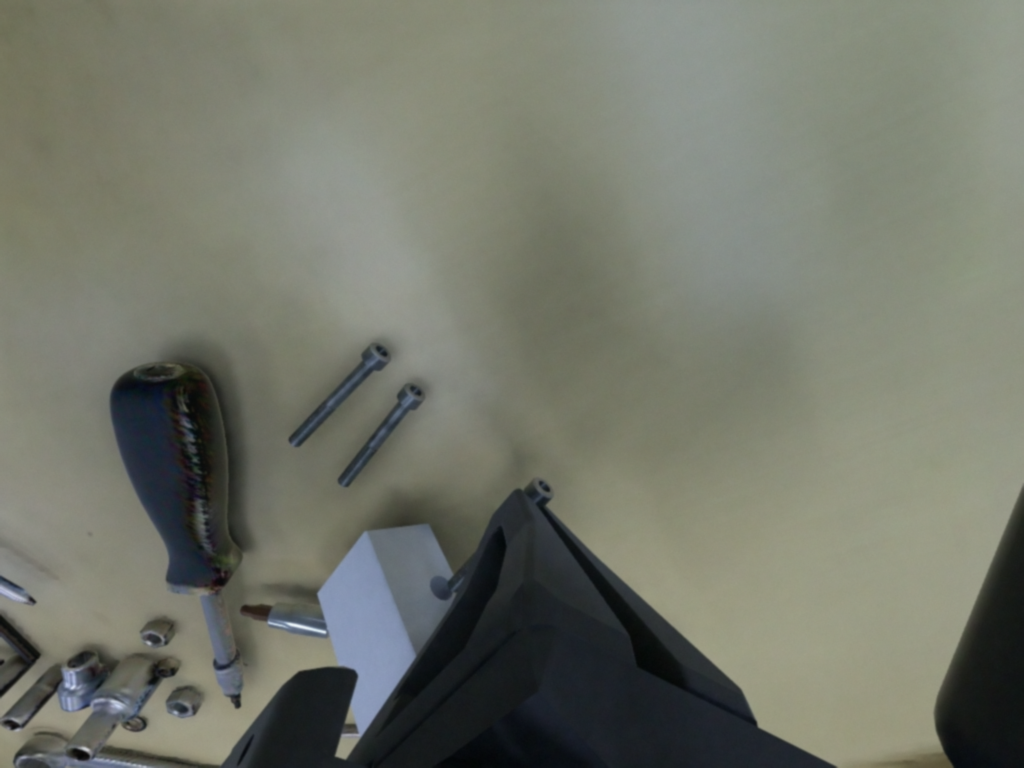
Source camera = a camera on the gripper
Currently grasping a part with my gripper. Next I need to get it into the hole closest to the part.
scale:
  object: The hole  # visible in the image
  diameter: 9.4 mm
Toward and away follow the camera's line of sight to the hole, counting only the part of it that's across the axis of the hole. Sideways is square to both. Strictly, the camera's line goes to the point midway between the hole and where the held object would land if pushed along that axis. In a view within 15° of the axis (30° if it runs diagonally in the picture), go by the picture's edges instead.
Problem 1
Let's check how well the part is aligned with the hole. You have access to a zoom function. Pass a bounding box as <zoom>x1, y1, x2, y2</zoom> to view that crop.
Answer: <zoom>390, 550, 490, 650</zoom>
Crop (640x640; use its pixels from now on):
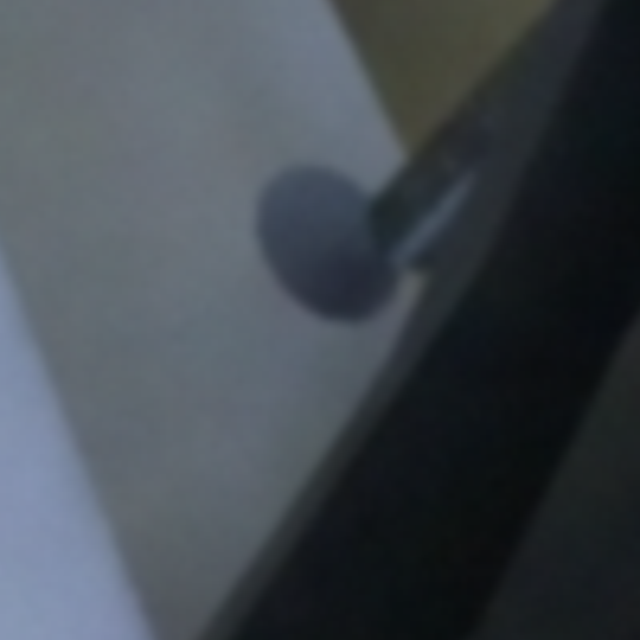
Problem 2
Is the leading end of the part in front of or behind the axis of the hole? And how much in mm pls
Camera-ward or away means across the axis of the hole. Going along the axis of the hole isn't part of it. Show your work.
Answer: Leading end at [402, 235], hole at [329, 242]
Gap along the axis ≈ 5.9 mm
Pushed straight in, it lands at [343, 298]
Its miss has a component of 26.9 px toward the viewer
Scale that way ≈ 13.83 px/mm
Offset = 26.9 / 13.83 = 1.9 mm
=> In front, 1.9 mm
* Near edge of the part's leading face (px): [379, 260]
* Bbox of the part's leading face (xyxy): [363, 193, 441, 277]
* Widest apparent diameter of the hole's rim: 173 px
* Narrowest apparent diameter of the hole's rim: 125 px
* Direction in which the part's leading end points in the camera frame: [-0.59, 0.74, 0.33]
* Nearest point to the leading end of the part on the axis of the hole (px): [387, 180]
